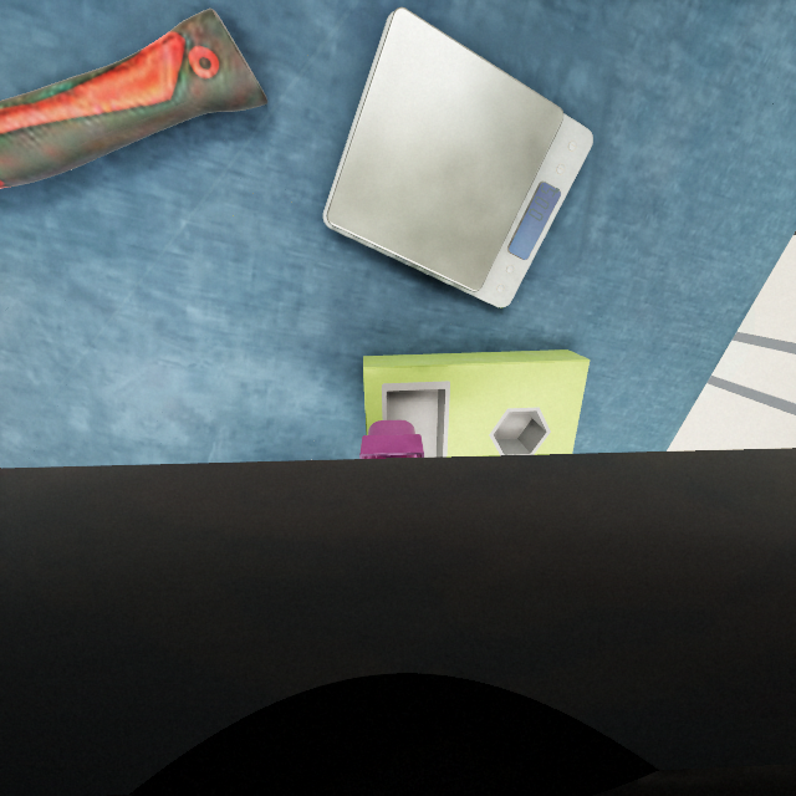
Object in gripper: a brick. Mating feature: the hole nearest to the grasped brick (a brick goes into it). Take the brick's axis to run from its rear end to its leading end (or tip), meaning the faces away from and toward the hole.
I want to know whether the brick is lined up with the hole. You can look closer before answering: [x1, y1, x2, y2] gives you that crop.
[300, 340, 500, 540]
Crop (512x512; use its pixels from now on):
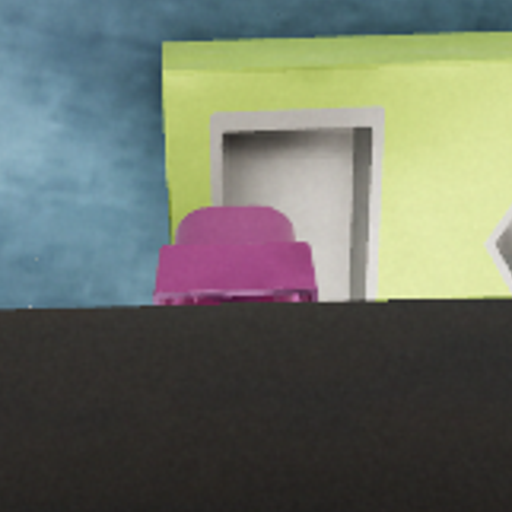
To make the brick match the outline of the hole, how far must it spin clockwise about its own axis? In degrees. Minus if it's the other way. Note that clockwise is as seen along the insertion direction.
0
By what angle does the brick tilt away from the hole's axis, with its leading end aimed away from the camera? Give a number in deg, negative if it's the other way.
-2
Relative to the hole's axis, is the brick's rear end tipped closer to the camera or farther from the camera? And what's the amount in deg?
2° farther
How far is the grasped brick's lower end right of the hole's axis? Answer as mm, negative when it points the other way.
-18
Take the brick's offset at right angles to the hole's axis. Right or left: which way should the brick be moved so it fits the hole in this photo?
right
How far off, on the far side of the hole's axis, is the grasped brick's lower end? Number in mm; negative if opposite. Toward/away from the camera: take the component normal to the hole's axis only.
3
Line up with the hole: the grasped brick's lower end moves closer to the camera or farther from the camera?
Closer
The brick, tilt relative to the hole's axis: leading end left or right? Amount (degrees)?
4° right
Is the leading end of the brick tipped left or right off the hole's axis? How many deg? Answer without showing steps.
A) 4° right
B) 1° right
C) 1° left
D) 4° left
A
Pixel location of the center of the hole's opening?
x=296, y=253
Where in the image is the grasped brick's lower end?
x=237, y=315
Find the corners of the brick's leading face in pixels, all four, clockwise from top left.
x=173, y=206, x=295, y=203, x=294, y=412, x=184, y=415
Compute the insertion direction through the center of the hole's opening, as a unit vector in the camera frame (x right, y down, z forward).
[-0.09, -0.36, 0.93]
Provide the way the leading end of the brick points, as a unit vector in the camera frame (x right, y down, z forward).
[-0.03, -0.40, 0.91]
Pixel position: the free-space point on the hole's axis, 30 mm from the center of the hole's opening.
x=314, y=315
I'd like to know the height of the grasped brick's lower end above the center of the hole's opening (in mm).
18
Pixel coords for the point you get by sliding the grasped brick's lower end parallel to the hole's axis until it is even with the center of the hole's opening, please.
x=231, y=278
